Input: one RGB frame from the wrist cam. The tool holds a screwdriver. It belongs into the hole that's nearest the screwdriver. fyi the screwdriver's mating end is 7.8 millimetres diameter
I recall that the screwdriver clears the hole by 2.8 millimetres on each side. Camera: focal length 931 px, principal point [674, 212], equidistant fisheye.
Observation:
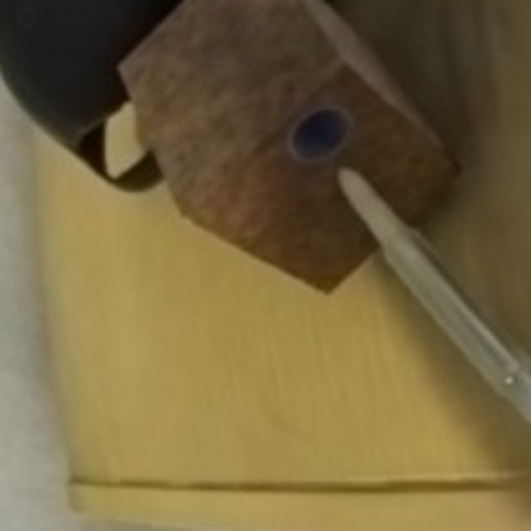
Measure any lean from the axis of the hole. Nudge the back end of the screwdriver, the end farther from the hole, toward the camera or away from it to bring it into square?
Toward the camera
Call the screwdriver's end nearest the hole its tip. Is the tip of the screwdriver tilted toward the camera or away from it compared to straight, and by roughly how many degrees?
Toward the camera, 1.9°
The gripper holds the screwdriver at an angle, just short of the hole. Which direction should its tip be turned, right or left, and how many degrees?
Right, 4.8 degrees
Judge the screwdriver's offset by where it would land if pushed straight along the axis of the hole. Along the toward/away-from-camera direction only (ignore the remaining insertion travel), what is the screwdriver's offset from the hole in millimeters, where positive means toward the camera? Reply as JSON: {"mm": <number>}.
{"mm": 5.3}
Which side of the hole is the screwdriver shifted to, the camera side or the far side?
The camera side, 5.3 mm.
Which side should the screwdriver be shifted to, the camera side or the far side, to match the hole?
The far side, 5.3 mm.
